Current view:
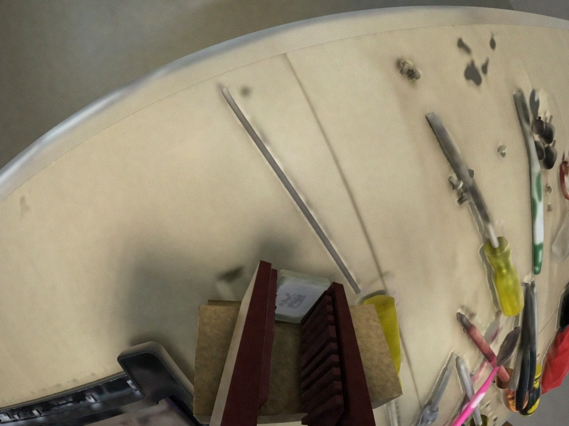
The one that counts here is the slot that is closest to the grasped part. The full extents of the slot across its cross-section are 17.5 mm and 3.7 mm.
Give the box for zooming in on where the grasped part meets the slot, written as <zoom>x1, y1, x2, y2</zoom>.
<zoom>220, 240, 320, 340</zoom>
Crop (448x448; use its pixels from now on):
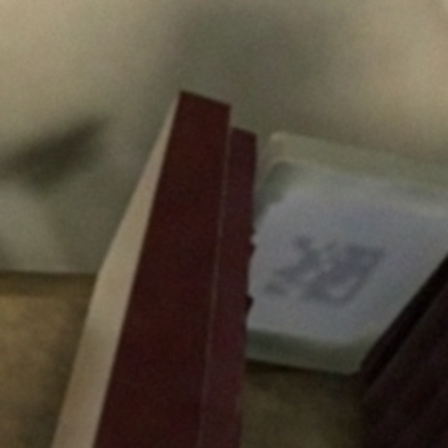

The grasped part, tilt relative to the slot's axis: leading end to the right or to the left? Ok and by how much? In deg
10° left

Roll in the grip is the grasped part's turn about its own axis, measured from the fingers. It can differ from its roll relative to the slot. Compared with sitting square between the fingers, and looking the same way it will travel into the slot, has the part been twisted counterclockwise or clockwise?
counterclockwise

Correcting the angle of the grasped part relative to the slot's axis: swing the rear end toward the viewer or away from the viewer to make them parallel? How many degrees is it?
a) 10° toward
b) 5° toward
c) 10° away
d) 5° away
b

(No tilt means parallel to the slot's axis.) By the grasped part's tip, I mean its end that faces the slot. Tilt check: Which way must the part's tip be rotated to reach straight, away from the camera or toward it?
The tip must be rotated 5° away from the camera.

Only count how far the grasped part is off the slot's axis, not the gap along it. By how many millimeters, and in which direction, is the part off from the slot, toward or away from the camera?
0.6 mm toward the camera

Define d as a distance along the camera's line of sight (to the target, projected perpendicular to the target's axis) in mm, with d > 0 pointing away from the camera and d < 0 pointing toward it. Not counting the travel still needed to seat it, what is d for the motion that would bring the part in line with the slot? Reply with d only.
0.6

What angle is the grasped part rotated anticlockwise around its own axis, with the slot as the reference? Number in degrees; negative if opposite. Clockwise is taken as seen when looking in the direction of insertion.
-4

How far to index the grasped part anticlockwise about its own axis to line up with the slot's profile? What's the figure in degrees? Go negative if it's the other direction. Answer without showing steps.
4
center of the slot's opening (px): (258, 354)
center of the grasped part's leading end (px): (260, 348)
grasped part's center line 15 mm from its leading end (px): (329, 252)
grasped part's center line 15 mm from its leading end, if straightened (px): (292, 251)
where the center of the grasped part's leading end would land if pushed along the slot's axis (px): (257, 360)
